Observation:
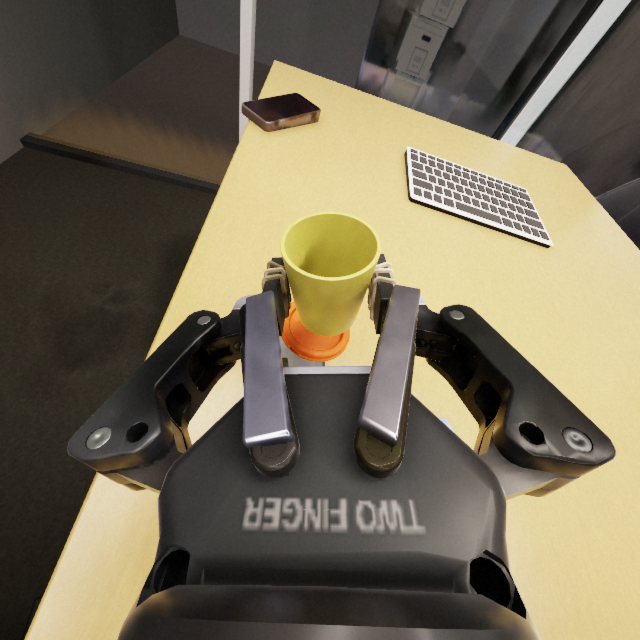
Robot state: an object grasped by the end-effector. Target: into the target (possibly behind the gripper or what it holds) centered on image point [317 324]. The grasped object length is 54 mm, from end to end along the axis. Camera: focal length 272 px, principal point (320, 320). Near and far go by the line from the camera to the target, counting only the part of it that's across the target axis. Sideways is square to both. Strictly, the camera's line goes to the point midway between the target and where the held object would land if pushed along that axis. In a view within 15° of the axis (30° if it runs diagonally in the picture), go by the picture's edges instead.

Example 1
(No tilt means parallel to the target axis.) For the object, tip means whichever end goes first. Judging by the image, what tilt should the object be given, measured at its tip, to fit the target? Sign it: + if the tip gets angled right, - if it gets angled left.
-14°

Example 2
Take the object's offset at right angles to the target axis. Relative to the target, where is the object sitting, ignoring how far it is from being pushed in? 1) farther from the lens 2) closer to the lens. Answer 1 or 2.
2

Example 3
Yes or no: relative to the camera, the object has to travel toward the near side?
No
